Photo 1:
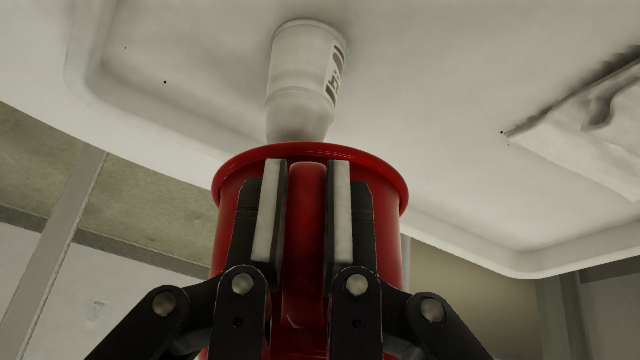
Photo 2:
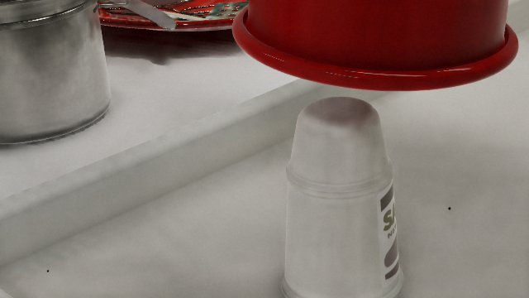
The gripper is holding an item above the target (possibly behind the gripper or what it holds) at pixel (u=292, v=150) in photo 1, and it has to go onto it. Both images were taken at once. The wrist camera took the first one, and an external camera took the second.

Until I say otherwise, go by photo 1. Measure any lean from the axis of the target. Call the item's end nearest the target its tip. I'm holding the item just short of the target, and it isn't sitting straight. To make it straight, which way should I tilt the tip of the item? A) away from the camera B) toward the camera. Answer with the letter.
B
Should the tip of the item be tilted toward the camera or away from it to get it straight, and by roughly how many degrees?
Toward the camera, 2°
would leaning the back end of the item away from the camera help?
yes
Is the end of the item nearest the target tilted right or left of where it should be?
left
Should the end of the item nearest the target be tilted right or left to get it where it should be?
right
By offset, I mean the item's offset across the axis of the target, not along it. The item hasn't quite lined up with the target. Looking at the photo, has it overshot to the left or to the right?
It has overshot to the right.
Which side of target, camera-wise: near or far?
Near.
